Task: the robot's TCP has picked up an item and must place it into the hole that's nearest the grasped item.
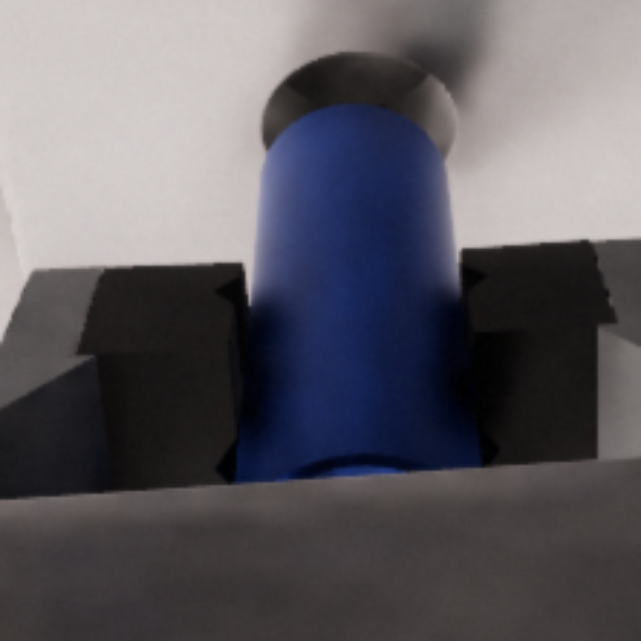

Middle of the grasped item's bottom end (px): (354, 185)
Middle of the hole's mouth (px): (360, 129)
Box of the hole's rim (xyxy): [262, 52, 455, 201]
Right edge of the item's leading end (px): (448, 180)
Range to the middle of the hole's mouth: 15.4 cm
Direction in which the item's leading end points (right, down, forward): [-0.14, -0.50, 0.85]
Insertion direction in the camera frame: [-0.15, -0.67, 0.72]
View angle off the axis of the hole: 39 degrees
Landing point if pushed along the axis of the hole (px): (352, 143)
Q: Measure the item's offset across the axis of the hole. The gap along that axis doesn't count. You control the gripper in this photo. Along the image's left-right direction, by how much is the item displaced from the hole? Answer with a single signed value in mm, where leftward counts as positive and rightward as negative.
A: +1 mm
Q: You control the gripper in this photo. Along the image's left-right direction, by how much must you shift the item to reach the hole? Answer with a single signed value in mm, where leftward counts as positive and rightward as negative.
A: -1 mm
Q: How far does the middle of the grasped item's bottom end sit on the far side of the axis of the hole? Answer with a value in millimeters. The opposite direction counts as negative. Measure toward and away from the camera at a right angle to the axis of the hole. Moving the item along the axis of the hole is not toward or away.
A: +2
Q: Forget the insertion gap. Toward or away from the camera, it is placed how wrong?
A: Too far away from the camera
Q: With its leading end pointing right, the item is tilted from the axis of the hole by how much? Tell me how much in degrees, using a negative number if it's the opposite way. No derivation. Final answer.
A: +1
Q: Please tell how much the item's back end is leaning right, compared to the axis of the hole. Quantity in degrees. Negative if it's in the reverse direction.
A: -1
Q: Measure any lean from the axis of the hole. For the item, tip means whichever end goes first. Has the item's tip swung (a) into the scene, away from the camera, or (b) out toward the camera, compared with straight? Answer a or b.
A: a
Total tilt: 13 degrees
